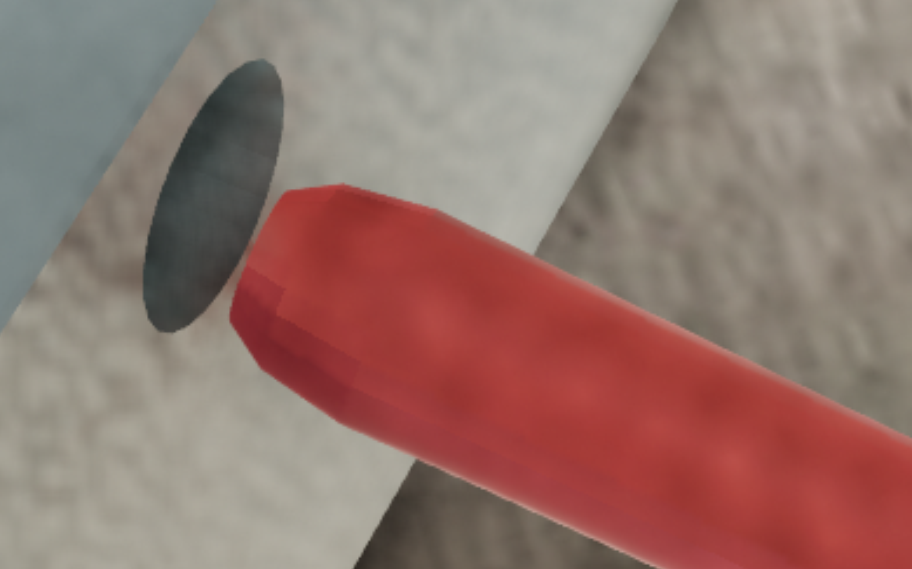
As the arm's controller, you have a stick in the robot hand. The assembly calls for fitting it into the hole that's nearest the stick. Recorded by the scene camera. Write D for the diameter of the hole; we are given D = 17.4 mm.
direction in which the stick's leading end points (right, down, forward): [-0.89, -0.45, 0.03]
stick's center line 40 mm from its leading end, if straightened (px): (840, 501)
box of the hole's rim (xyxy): [142, 58, 284, 333]
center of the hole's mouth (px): (215, 199)
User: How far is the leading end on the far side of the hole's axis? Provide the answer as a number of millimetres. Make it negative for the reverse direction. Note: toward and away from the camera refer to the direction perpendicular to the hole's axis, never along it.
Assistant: 6.0
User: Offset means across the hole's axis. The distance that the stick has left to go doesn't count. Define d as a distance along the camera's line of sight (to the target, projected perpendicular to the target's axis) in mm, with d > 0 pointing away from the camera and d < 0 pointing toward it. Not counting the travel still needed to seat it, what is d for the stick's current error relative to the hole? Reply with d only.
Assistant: 6.0
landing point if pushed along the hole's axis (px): (233, 244)
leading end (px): (258, 255)
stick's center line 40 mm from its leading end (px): (819, 531)
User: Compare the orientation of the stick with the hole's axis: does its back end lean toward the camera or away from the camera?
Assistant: away
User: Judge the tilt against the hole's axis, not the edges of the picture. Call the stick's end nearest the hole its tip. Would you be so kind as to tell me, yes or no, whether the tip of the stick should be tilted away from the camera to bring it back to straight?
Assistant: Yes
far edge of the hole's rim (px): (259, 218)
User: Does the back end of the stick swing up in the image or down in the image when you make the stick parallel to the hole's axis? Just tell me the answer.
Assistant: up
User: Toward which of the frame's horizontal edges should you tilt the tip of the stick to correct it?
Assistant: Toward the bottom edge
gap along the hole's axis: 1.8 mm
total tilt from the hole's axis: 12°
